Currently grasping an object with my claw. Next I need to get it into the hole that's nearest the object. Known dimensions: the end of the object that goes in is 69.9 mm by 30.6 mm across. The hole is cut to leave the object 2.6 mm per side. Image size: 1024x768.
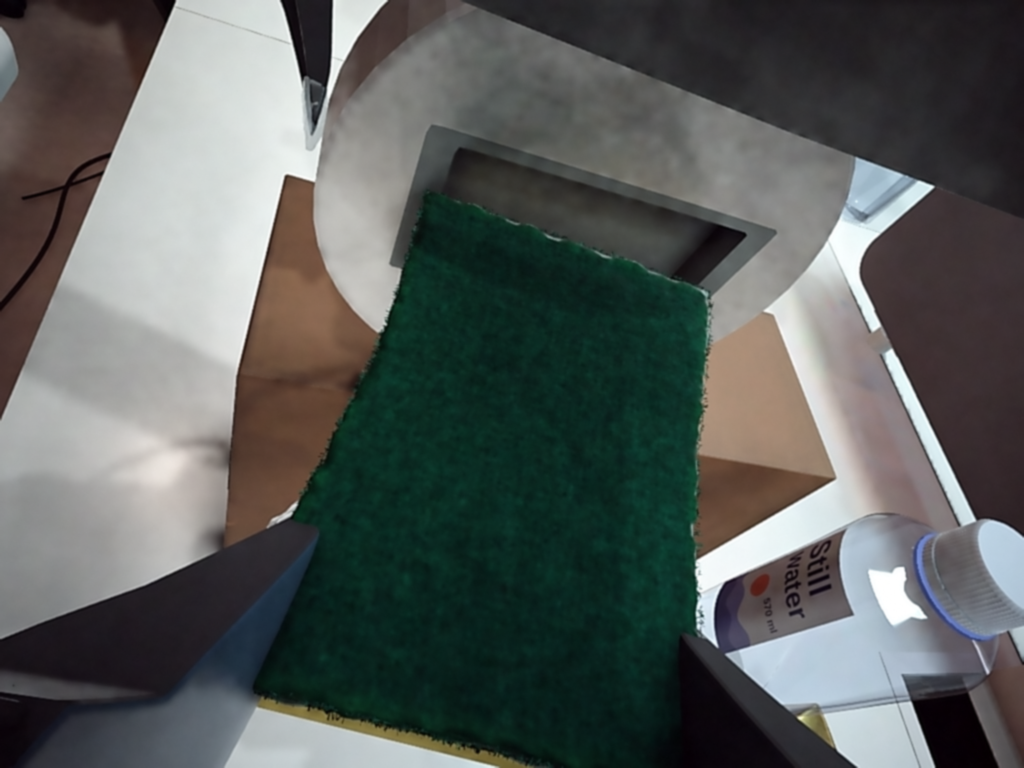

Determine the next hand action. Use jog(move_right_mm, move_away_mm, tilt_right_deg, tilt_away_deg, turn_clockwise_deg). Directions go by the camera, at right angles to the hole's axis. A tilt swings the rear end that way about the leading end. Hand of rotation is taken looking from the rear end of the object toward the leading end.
jog(7.8, -0.8, 14, 5, 6)
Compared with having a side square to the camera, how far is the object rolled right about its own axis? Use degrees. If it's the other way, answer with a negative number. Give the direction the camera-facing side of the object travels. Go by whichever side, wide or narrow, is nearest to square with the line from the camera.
10
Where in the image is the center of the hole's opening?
(580,247)
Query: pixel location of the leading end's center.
(552,278)
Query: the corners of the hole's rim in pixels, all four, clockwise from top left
(459,145), (748,233), (666,320), (413,261)
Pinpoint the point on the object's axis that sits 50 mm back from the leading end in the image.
(513,457)
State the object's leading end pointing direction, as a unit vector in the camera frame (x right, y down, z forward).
[0.19, -0.80, 0.56]
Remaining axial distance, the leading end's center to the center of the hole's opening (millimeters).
8 mm
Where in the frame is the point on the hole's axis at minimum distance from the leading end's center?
(584,270)
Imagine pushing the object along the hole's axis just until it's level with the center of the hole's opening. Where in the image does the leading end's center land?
(549,255)
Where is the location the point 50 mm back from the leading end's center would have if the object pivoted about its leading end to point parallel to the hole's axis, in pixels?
(575,466)
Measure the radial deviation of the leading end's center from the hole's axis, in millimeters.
8 mm
